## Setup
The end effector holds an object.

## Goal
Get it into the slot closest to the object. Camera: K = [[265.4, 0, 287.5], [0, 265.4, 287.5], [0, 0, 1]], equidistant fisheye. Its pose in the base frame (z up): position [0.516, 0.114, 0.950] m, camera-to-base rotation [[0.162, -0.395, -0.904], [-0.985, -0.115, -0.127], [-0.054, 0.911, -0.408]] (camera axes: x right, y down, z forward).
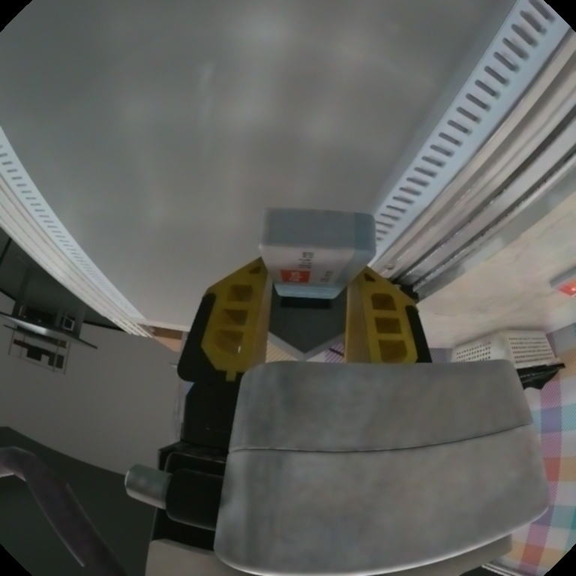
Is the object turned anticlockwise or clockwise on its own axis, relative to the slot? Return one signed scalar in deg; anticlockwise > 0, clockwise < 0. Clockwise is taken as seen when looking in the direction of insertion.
-1
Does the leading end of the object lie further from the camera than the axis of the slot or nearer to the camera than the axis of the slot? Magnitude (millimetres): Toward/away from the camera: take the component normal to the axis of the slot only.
0.3 mm further
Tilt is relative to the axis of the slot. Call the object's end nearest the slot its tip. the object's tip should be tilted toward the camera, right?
yes
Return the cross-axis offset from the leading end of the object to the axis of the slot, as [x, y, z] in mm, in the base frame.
[0.1, -0.3, 0.3]
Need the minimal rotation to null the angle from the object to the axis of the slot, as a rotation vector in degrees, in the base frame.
[-3, 14, 0]
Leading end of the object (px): (307,287)
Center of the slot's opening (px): (306,298)
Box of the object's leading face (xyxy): [279, 275, 334, 299]
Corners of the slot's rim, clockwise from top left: (280,288), (332,290), (332,309), (279,307)
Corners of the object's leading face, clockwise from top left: (280,275), (334,278), (333,299), (279,295)
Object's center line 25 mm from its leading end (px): (308,279)
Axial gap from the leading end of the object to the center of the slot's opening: 20.2 mm
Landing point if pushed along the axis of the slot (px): (305,298)
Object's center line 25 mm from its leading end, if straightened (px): (309,269)
